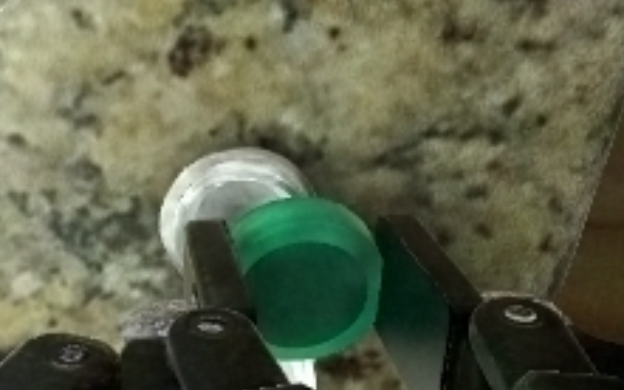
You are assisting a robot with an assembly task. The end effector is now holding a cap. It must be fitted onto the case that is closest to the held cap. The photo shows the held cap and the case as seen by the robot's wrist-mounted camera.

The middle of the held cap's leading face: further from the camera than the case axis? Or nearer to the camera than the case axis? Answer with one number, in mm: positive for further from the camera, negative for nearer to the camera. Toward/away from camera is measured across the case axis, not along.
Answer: +3.7
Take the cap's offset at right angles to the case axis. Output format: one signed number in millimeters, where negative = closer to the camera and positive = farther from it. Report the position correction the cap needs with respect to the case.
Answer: -3.7
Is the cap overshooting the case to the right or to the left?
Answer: right
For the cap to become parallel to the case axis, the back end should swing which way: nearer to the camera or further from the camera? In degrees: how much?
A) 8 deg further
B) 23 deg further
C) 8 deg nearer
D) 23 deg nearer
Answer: C
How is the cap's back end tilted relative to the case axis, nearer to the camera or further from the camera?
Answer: further
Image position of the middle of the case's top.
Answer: [243, 238]
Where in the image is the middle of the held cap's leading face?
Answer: [292, 266]
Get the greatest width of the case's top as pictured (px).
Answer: 141
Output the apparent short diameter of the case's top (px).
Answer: 125
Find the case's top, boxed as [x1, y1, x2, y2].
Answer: [173, 173, 313, 299]
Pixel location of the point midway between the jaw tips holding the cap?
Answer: [297, 262]
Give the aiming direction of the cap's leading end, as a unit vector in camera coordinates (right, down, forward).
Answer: [-0.06, -0.50, 0.86]
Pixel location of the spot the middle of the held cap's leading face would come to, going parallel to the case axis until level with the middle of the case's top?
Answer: [288, 248]
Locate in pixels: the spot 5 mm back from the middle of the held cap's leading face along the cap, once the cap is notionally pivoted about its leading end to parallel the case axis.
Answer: [295, 279]
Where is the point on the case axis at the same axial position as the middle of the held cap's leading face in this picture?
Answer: [245, 256]
